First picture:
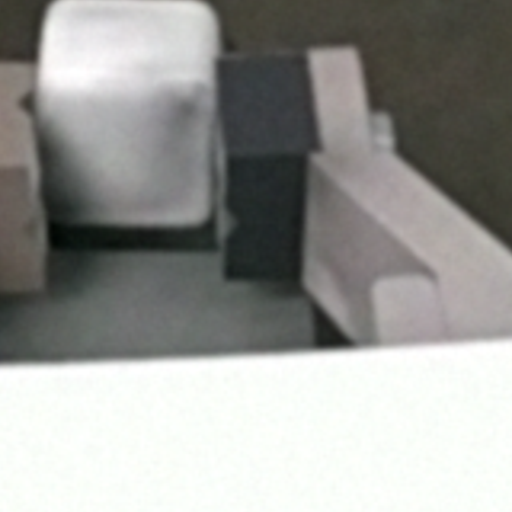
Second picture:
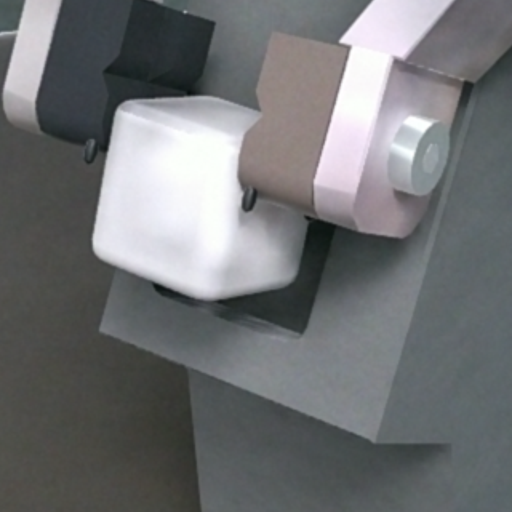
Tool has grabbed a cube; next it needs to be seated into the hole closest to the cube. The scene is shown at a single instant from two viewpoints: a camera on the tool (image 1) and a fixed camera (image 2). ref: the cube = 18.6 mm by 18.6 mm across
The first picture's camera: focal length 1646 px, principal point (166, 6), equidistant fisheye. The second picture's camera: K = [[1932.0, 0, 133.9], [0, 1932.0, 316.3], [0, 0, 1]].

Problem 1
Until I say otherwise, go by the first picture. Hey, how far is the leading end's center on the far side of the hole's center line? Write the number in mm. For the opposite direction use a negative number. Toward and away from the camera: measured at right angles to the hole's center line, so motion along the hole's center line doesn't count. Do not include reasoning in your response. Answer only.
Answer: -4.4
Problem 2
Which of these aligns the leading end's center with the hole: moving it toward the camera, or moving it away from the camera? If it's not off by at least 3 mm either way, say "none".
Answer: away
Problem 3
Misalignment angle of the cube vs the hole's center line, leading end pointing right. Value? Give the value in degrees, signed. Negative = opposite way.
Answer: 0
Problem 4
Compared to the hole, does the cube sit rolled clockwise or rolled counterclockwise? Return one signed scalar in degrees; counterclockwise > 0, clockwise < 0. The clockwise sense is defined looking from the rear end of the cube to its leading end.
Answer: -2
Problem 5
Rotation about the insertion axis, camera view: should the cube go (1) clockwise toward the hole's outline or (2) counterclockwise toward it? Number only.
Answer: 2
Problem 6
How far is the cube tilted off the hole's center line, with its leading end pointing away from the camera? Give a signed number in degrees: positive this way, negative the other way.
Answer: -10
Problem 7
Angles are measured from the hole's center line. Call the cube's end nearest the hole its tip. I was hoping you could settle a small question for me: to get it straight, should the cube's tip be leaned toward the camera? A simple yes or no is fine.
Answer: No
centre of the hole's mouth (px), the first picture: (142, 174)
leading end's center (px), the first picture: (126, 181)
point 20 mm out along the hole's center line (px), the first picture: (149, 38)
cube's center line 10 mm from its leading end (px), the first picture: (128, 104)
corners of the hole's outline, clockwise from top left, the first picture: (40, 102), (240, 106), (253, 253), (33, 250)
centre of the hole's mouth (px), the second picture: (248, 223)
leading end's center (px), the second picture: (256, 189)
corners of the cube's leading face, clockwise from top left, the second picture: (211, 93), (334, 133), (301, 287), (183, 241)
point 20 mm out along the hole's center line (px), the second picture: (146, 207)
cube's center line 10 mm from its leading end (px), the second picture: (203, 195)
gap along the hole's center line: 3.2 mm
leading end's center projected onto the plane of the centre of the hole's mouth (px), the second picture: (271, 192)
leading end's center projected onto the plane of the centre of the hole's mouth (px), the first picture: (125, 202)
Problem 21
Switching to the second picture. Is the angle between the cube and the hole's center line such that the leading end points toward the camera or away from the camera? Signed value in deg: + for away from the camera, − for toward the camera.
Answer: -1
